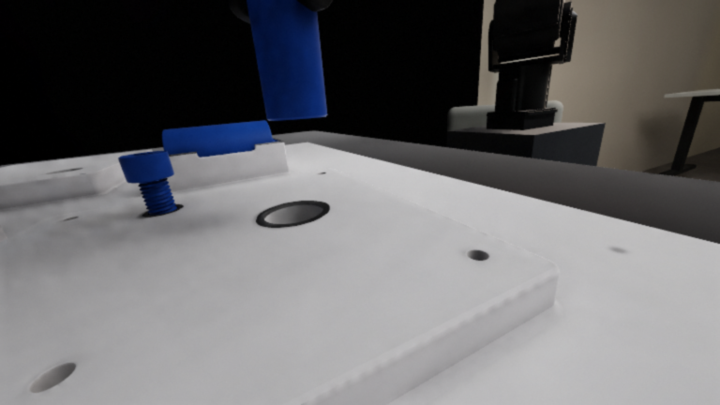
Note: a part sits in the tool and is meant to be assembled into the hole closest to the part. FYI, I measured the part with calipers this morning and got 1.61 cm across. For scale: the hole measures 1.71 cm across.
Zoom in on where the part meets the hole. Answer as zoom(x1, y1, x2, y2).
zoom(80, 0, 480, 400)
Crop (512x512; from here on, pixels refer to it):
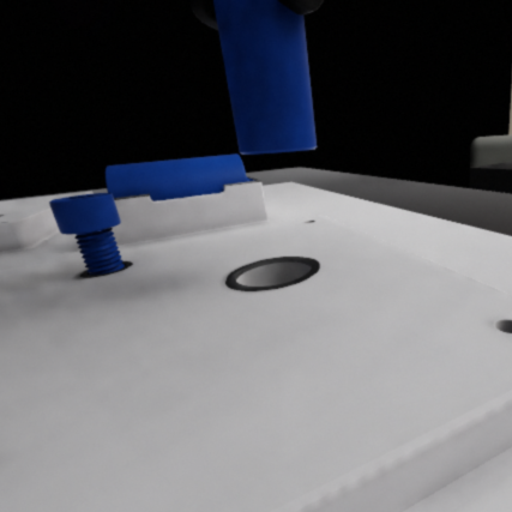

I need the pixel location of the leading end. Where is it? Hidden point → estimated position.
(279, 151)

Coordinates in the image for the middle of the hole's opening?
(274, 271)

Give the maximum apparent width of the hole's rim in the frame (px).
78 px

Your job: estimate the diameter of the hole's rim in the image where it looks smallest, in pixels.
24 px

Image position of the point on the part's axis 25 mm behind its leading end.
(260, 14)

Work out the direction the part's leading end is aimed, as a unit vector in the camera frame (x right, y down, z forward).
[0.07, 0.94, 0.33]

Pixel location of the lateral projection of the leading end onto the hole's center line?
(253, 154)

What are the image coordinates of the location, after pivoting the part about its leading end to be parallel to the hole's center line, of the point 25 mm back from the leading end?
(258, 14)

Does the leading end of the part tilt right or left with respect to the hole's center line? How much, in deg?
left, 1 degree

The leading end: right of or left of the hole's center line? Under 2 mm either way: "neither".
right
